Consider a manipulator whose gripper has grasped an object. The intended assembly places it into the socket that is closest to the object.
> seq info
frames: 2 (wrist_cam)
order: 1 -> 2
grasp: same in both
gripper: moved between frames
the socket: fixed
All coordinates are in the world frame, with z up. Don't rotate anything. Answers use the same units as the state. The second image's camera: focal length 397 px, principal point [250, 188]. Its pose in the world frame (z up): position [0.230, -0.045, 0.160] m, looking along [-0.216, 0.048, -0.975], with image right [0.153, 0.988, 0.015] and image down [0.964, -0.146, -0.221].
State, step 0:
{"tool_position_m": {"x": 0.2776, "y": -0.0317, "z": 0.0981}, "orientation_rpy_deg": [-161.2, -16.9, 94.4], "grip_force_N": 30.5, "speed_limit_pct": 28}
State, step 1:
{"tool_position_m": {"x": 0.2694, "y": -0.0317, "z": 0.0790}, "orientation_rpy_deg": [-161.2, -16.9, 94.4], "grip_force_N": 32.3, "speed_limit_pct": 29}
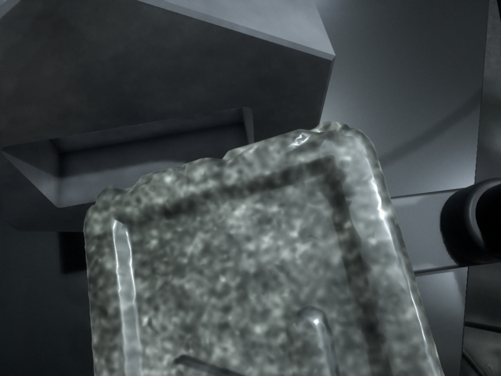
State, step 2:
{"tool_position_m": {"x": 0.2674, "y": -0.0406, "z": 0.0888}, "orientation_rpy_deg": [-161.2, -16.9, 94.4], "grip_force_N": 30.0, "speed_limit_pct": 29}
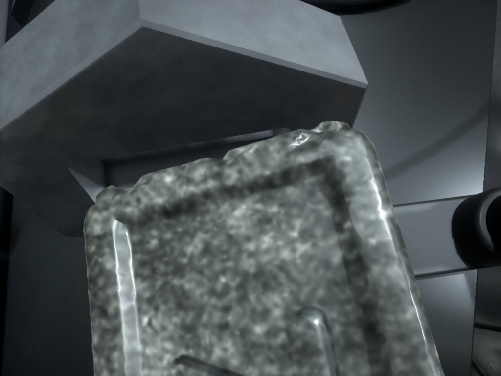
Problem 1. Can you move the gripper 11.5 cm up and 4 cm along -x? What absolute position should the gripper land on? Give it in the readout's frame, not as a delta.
{"x": 0.2274, "y": -0.0406, "z": 0.2038}
